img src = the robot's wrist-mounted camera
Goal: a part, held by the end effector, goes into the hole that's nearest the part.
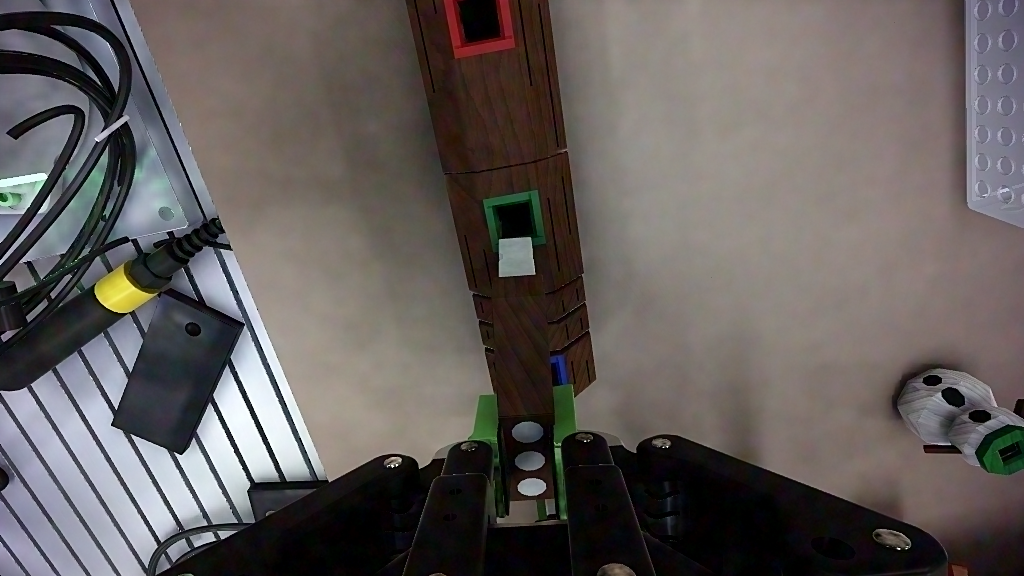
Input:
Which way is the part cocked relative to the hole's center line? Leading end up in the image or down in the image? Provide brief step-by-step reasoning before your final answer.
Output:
Leading end at [515, 247]
50 mm back along its center line: [520, 329]
If it were straight, that would be at [519, 296]
The difference has a component of 35.0 px down in the image
At about 3.14 px/mm, that's 35.0 / 3.14 = 11.1 mm
Its rear end leans asin(11.1 / 50) = 13° that way, so its leading end points up in the image
=> up
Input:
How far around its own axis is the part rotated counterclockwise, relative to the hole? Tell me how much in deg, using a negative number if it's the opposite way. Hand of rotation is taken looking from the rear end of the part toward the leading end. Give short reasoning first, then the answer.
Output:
Across its leading end, its midline runs from [502, 248] to [528, 246]
Matched to the hole, that would run from [502, 250] to [528, 245]
So it's rolled about 6° clockwise
=> -6
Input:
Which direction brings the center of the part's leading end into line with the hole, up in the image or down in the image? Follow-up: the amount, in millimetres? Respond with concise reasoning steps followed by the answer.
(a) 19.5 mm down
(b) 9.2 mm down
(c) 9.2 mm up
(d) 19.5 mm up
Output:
Leading end at [515, 247], hole at [514, 221]
Gap along the axis ≈ 3.8 mm
Pushed straight in, it lands at [515, 245]
Its miss has a component of 23.3 px down in the image
Scale that way ≈ 2.53 px/mm
Offset = 23.3 / 2.53 = 9.2 mm
=> c
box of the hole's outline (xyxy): [493, 200, 536, 242]
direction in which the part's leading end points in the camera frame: [-0.02, -0.55, 0.83]
